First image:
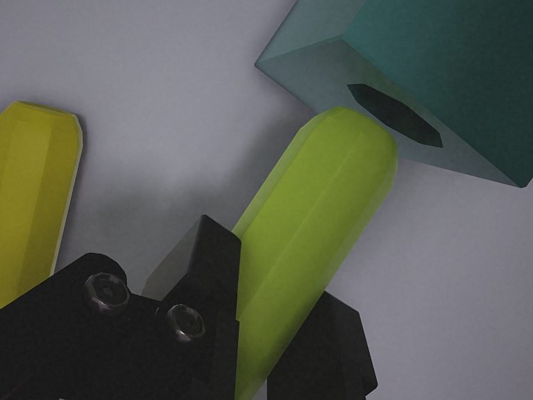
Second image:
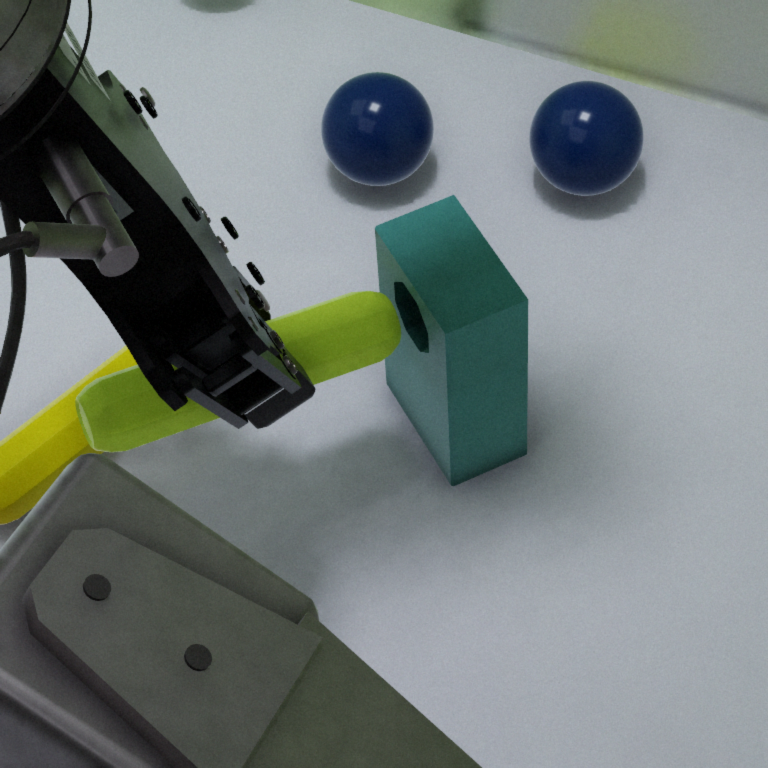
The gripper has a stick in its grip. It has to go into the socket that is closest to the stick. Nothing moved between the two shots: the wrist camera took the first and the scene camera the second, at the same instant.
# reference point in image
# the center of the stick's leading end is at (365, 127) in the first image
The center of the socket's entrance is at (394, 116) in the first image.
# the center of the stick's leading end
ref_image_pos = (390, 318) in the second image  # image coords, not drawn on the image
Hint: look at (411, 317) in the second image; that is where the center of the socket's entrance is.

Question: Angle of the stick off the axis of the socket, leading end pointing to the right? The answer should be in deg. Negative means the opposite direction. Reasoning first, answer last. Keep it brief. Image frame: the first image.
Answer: Leading end at (365, 127)
30 mm back along its center line: (275, 263)
If it were straight, that would be at (273, 260)
The difference has a component of 3.6 px to the right
At about 5.42 px/mm, that's 3.6 / 5.42 = 0.7 mm
Its back end leans asin(0.7 / 30) = 1° that way, so its leading end points to the left
Final answer: -1
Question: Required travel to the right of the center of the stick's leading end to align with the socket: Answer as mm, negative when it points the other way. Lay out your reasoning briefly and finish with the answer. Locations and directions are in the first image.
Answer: Leading end at (365, 127), socket at (394, 116)
Gap along the axis ≈ 4.6 mm
Pushed straight in, it lands at (380, 106)
Its miss has a component of 17.2 px to the left
Scale that way ≈ 5.46 px/mm
Offset = 17.2 / 5.46 = 3.2 mm
Final answer: 3.2
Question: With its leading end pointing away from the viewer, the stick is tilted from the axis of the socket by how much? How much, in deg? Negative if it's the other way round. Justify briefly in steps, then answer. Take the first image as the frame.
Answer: If it were straight, the stick would be seen about 79° from end-on
It's seen about 75° from end-on
Its back end leans 79 - 75 = 4° toward the viewer, so its leading end points away from the viewer
Final answer: 4
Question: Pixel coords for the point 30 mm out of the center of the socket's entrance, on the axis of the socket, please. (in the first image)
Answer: (301, 249)
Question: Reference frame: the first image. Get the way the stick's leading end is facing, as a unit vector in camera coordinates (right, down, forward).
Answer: [0.55, -0.83, 0.03]
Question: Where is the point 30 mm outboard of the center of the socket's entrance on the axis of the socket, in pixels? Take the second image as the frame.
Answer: (306, 360)
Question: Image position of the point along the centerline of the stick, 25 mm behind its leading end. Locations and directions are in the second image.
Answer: (302, 348)
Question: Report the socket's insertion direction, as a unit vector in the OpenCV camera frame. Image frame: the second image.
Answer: [0.90, -0.38, 0.24]
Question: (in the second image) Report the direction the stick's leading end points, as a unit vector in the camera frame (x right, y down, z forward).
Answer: [0.90, -0.32, 0.29]
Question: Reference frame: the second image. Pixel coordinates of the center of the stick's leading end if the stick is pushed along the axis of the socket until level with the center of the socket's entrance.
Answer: (406, 311)
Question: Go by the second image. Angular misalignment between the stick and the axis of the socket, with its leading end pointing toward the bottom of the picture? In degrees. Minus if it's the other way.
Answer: 3
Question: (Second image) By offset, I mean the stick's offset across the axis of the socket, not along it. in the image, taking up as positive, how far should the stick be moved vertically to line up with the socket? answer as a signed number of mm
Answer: -1.8 mm
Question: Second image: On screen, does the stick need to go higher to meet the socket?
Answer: No
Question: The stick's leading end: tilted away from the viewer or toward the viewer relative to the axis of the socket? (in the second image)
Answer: away
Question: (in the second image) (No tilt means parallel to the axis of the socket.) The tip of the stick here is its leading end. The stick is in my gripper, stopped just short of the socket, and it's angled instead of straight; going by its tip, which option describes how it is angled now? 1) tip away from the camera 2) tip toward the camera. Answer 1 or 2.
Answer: 1
